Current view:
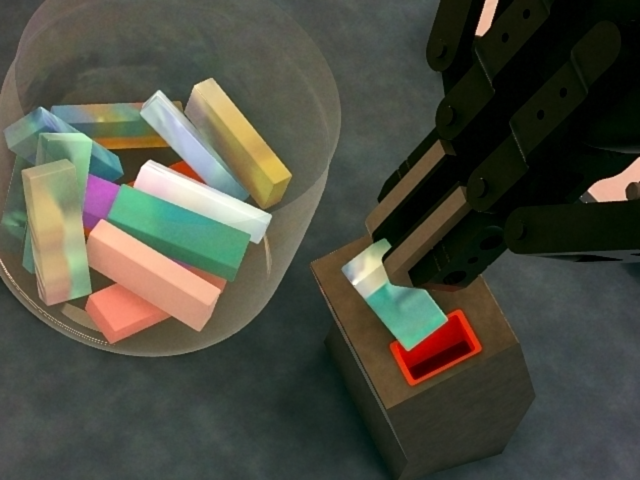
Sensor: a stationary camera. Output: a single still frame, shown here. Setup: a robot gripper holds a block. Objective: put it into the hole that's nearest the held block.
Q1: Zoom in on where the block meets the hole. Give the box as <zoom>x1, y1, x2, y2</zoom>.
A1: <zoom>330, 210, 510, 390</zoom>
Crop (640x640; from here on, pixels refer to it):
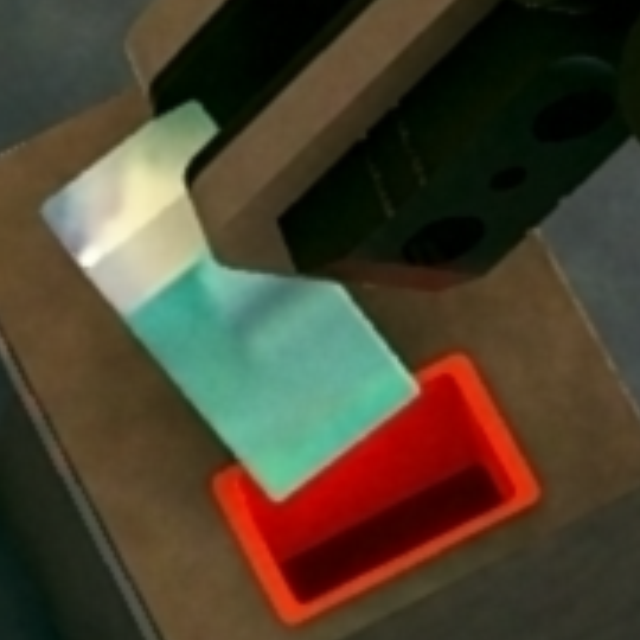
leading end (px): (326, 418)
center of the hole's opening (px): (375, 488)
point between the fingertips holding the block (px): (312, 114)
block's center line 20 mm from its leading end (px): (238, 307)
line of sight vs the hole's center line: 24.3°
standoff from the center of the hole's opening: 8 mm
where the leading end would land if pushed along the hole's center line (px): (341, 456)
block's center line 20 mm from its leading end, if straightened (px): (287, 316)

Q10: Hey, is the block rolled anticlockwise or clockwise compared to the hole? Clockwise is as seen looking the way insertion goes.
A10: anticlockwise

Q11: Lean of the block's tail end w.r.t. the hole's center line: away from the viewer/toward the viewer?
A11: away

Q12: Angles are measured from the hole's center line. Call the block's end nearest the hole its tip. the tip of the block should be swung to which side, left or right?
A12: left

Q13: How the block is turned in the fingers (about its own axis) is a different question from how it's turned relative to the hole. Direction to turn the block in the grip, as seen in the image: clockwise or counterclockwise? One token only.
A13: clockwise

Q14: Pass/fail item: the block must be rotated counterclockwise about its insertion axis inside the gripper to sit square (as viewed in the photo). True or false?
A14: False

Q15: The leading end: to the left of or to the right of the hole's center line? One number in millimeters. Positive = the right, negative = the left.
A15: -2

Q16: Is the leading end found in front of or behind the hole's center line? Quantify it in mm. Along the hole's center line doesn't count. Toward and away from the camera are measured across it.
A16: 4 mm behind
